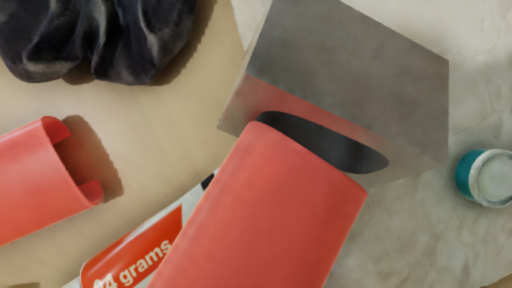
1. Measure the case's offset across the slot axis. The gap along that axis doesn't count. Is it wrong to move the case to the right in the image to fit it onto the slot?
No
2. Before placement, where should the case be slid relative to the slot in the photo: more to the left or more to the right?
It should be slid more to the right.
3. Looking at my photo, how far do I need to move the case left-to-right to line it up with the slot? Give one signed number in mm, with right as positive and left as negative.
+3 mm
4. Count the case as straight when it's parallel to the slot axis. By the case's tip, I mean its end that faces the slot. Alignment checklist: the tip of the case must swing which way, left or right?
left
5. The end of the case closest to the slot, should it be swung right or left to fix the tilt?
It should be swung left.
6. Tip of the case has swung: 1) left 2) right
2
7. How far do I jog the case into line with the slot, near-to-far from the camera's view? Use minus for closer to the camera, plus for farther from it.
-2 mm
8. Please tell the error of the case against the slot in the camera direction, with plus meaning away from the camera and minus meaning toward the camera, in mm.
+2 mm
